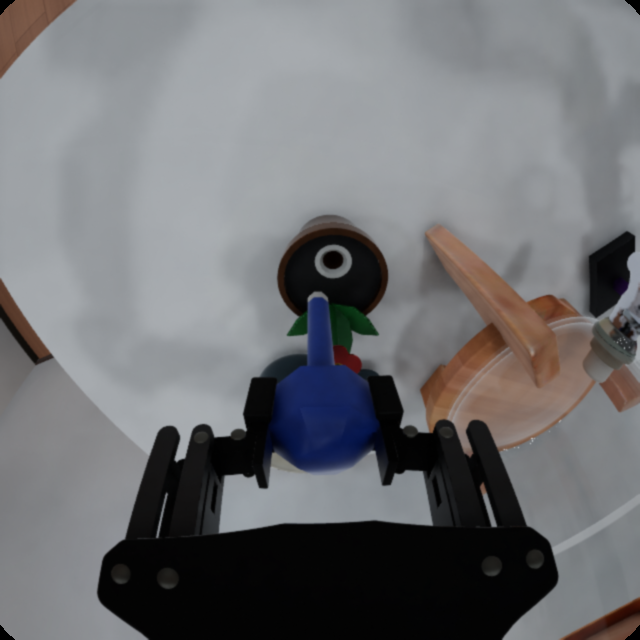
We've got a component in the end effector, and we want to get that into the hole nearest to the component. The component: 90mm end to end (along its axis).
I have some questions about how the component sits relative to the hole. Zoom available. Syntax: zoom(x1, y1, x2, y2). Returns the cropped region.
zoom(270, 240, 390, 360)
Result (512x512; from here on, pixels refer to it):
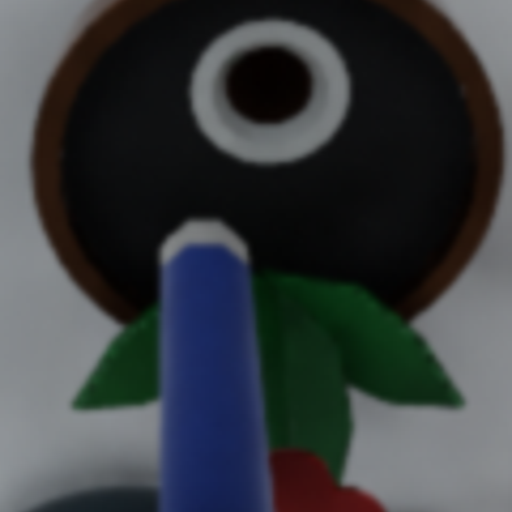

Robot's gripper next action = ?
Shift the component 9.9 mm right and 4.4 mm to the near side. Then slide it straight in.
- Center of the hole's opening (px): (270, 93)
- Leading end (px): (203, 250)
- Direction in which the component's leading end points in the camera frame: [-0.03, -0.57, 0.82]
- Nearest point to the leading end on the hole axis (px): (285, 213)
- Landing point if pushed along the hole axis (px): (201, 126)
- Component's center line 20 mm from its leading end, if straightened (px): (205, 350)
